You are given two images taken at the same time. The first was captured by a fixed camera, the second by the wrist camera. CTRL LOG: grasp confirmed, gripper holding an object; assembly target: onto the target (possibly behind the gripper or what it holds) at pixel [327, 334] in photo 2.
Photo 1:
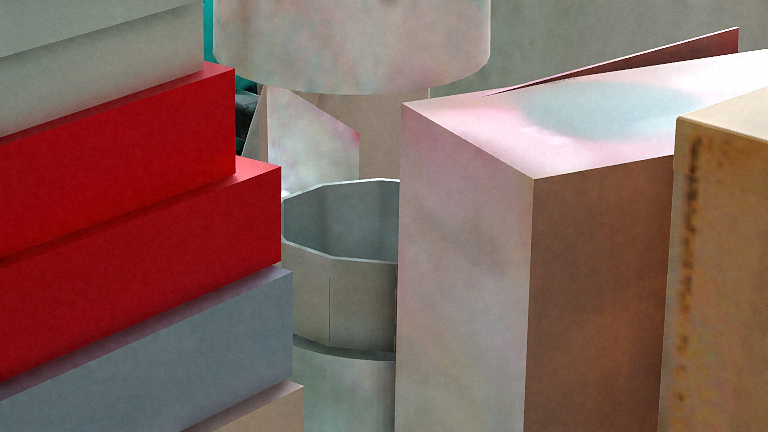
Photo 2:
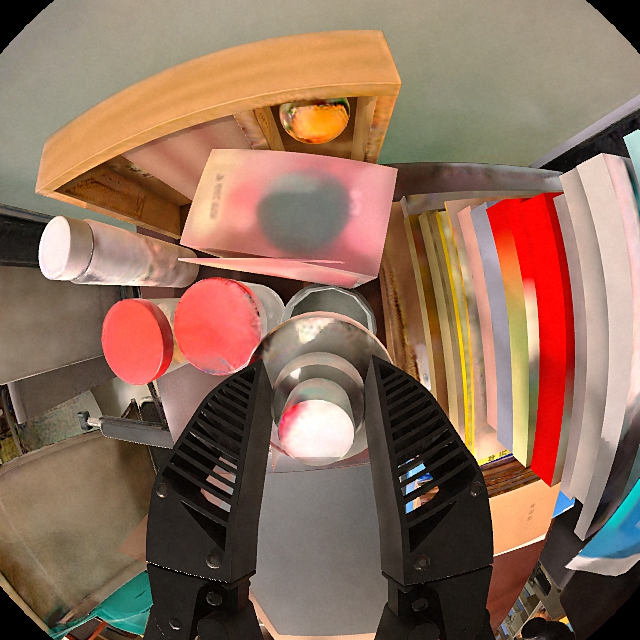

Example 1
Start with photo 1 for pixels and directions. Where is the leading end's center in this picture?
(351, 50)
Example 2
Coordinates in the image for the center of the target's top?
(387, 218)
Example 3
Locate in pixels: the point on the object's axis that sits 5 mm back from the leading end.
(351, 28)
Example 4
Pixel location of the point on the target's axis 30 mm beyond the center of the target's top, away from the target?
(390, 89)
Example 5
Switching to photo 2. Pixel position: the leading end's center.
(320, 380)
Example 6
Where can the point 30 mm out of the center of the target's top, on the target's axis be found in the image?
(325, 343)
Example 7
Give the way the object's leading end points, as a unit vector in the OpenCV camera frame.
[0.03, -0.06, 1.00]
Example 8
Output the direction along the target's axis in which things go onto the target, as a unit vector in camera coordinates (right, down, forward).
[0.05, -0.08, 1.00]
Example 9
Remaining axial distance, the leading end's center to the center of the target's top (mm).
35 mm
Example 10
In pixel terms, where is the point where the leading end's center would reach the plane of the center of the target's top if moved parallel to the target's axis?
(323, 362)
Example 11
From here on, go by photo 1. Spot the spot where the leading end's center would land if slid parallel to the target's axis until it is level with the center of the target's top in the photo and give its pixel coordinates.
(349, 197)
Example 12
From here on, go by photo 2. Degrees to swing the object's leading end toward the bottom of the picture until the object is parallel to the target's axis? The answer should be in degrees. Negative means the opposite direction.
-1
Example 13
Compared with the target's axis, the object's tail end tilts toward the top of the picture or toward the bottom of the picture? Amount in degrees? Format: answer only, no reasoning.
1° up
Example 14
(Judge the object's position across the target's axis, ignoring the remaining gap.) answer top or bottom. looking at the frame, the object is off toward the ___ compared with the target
bottom
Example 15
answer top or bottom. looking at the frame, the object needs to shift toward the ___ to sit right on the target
top
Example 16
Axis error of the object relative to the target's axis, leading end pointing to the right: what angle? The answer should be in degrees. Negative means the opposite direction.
-1
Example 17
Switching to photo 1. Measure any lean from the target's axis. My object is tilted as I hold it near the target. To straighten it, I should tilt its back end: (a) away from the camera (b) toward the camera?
a
